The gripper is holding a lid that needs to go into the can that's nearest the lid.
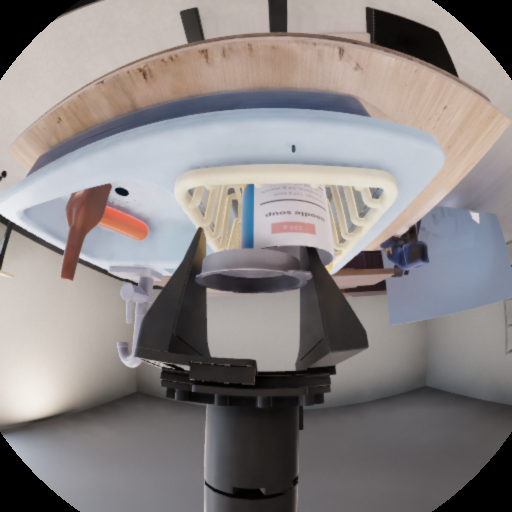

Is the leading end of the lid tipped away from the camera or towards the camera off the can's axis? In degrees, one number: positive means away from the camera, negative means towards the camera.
0
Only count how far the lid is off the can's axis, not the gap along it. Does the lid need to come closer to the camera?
No.
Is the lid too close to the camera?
Yes.
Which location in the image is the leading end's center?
[251, 265]
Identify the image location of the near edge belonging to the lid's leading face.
[246, 248]
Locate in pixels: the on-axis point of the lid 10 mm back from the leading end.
[251, 281]
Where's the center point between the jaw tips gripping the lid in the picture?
[254, 232]
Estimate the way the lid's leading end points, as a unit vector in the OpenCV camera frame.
[0.01, -0.95, 0.32]
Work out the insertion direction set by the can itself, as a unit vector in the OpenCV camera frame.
[0.01, -0.95, 0.32]
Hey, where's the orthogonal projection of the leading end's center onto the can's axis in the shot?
[287, 269]
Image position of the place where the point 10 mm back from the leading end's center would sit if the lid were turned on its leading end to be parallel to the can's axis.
[251, 281]
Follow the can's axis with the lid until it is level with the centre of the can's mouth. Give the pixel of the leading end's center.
[251, 258]
